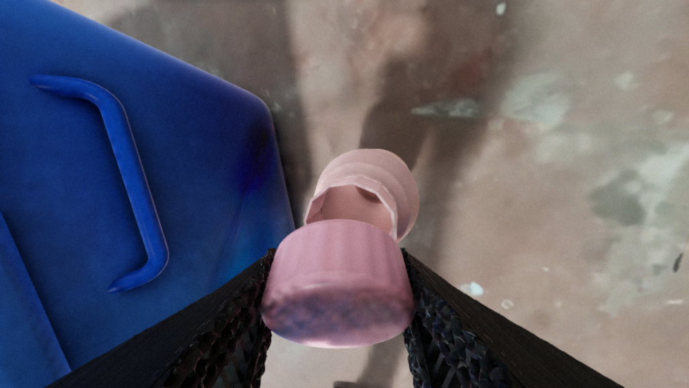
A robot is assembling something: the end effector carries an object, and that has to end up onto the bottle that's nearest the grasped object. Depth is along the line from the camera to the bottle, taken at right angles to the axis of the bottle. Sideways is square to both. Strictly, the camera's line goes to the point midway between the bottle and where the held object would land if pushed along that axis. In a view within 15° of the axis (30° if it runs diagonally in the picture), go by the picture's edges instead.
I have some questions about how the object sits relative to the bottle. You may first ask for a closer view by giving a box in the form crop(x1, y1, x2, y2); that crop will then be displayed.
crop(220, 130, 470, 380)
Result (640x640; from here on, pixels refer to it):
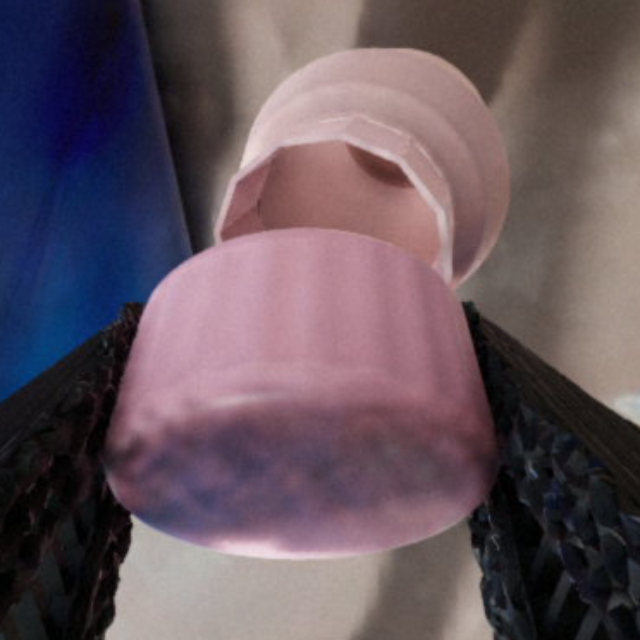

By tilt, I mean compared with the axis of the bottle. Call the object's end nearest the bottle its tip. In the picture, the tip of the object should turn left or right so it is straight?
right

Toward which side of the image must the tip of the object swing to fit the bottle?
Right

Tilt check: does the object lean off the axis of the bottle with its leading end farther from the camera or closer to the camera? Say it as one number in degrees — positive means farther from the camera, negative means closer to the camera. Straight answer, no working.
-18.1

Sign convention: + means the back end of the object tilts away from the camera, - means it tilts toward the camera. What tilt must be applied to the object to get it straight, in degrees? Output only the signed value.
-18.1

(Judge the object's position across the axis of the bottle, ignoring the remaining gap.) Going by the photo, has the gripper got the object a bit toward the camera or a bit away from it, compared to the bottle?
A bit away from the camera, 7.7 mm.

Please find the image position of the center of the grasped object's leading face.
[304, 332]

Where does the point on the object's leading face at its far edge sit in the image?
[244, 403]

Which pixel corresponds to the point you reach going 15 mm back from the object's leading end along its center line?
[304, 418]

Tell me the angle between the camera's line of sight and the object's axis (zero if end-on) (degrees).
55.1

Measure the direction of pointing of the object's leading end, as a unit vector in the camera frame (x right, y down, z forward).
[-0.01, -0.61, 0.79]

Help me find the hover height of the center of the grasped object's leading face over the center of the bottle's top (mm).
15.8

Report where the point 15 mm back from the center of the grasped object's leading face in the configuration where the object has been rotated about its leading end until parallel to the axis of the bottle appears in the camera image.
[277, 383]

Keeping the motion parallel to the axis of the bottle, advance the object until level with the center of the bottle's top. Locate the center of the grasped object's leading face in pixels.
[325, 293]
